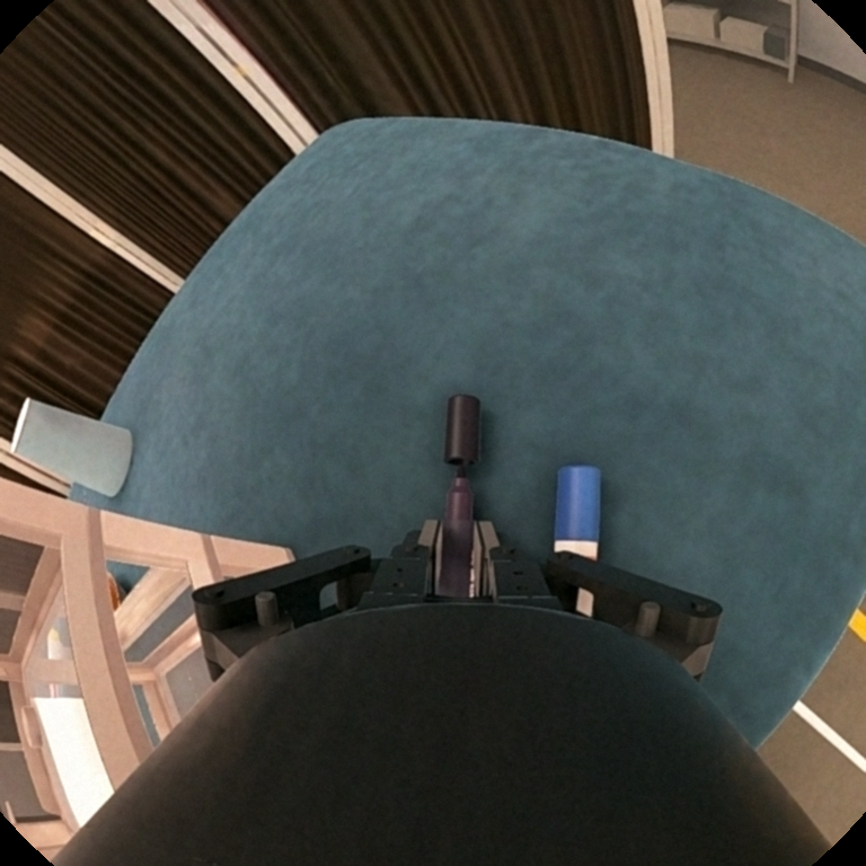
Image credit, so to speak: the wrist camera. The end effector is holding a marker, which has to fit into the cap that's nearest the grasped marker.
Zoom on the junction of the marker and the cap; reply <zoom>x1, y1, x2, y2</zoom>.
<zoom>380, 400, 500, 520</zoom>
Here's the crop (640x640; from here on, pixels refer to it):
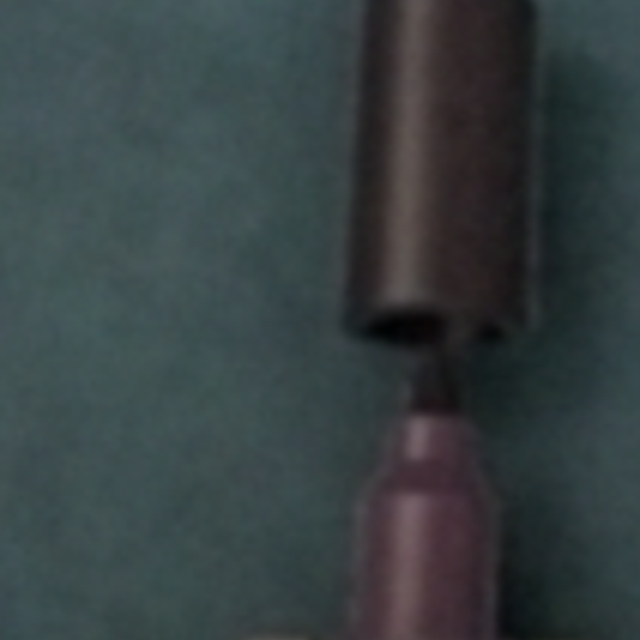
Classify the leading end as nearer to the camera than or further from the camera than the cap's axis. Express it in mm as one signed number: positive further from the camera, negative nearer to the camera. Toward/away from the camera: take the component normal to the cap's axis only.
-5.5
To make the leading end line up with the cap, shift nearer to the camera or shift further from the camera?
further
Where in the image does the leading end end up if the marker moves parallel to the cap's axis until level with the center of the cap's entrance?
[436, 316]
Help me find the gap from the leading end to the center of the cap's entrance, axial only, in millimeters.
2.8 mm
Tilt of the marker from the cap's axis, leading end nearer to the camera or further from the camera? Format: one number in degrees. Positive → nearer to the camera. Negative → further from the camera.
+3.1
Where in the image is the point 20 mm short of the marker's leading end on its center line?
[424, 577]
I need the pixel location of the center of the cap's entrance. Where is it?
[435, 332]
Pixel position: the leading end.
[435, 347]
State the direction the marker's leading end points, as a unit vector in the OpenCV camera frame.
[0.06, -0.96, 0.27]
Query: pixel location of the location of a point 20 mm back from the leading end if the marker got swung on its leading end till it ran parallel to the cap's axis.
[423, 576]
